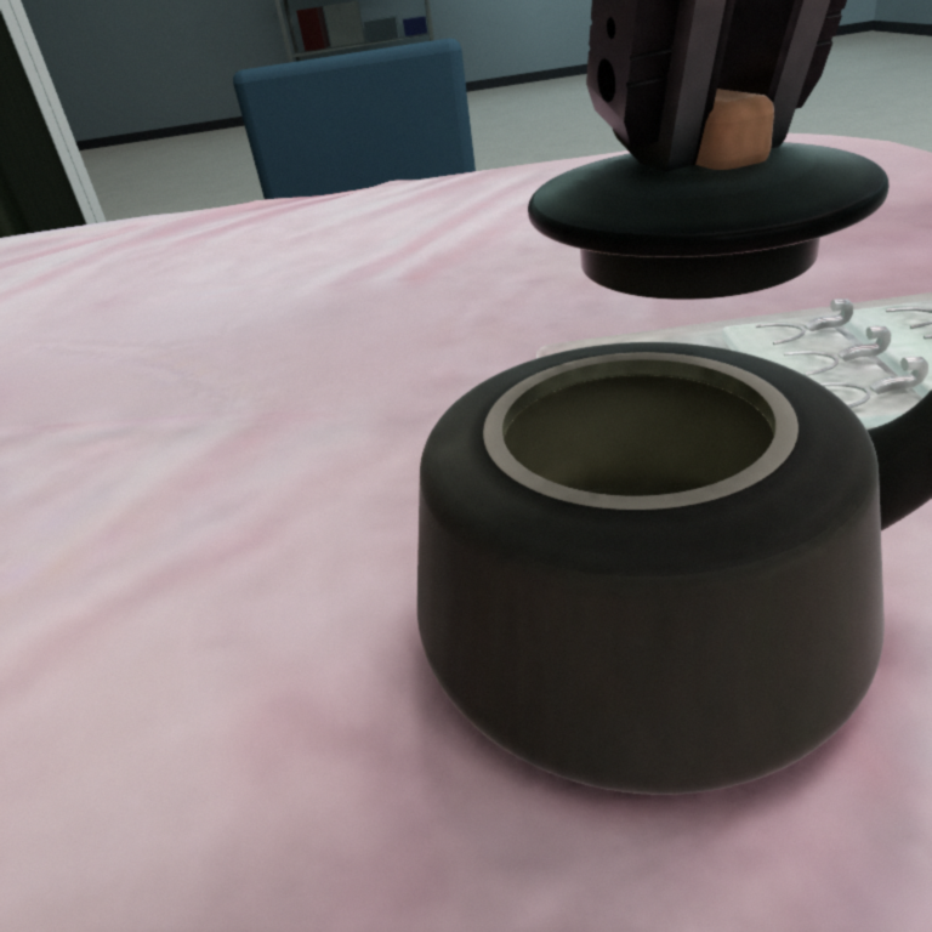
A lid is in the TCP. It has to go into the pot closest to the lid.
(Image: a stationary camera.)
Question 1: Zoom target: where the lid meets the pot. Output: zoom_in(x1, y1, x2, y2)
zoom_in(372, 0, 932, 560)
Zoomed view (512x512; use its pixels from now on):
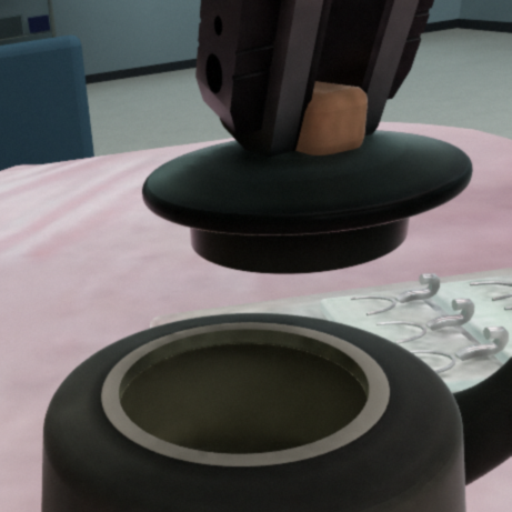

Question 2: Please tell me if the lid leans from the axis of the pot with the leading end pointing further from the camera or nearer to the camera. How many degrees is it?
1° further

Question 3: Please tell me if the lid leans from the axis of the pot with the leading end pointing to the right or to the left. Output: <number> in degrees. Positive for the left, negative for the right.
0

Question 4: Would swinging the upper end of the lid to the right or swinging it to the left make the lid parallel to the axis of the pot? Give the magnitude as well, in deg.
0°

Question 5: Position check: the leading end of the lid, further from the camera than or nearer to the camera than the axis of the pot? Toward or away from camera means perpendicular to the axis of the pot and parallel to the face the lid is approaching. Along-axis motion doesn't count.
further

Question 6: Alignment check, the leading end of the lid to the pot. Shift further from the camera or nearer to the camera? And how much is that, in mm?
16.1 mm nearer
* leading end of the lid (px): (294, 234)
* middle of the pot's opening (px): (238, 382)
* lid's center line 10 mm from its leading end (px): (296, 184)
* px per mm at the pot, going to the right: 4.9
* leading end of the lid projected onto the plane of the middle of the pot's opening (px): (290, 345)
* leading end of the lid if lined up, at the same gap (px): (238, 265)
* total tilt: 1°
